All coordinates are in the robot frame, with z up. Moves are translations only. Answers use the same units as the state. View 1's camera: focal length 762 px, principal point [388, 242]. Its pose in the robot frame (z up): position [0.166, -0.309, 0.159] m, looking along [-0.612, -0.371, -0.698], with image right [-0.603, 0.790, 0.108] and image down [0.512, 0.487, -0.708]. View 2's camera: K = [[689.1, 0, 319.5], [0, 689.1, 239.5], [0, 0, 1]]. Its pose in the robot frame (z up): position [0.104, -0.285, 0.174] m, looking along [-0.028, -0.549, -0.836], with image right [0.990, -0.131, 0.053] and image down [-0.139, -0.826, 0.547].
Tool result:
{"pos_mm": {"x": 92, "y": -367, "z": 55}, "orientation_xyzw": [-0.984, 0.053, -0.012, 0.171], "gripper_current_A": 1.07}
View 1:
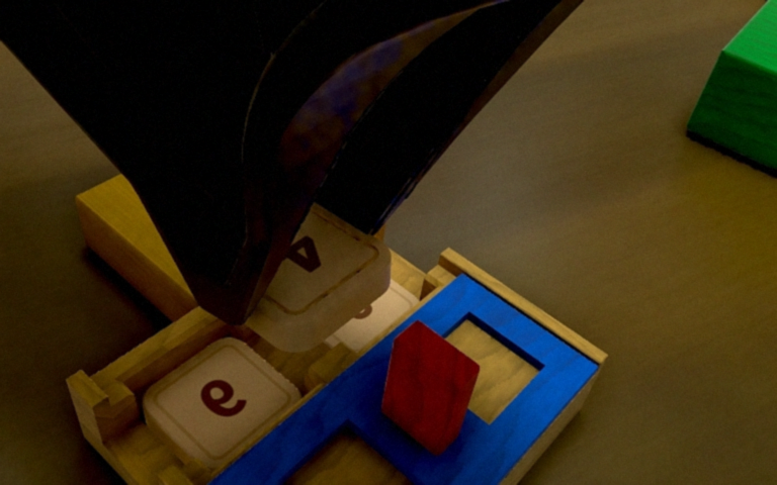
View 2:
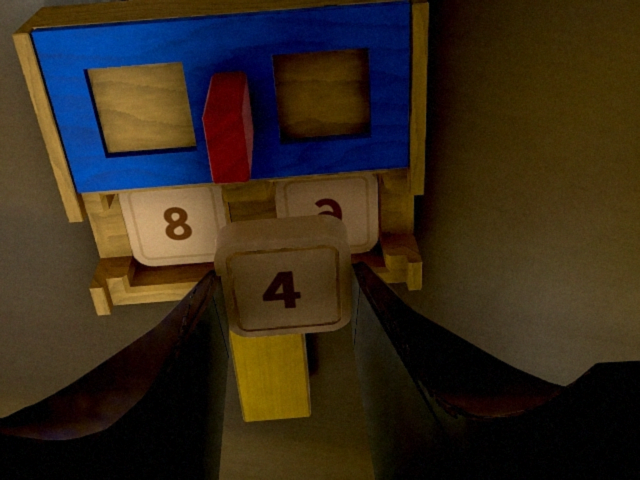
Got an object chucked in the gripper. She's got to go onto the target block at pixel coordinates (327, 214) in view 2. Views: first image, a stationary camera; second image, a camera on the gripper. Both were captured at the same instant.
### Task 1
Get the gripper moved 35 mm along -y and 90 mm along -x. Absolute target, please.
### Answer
{"x": 2, "y": -402, "z": 55}

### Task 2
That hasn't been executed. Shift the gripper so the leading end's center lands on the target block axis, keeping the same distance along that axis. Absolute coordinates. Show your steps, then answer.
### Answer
Now at {"x": 92, "y": -367, "z": 55}
Move by {"x": 10, "y": -12, "z": 0}
x: 92 + 10 = 102
y: -367 - 12 = -379
z: 55 + 0 = 55
=> {"x": 102, "y": -379, "z": 55}

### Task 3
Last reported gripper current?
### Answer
1.07 A
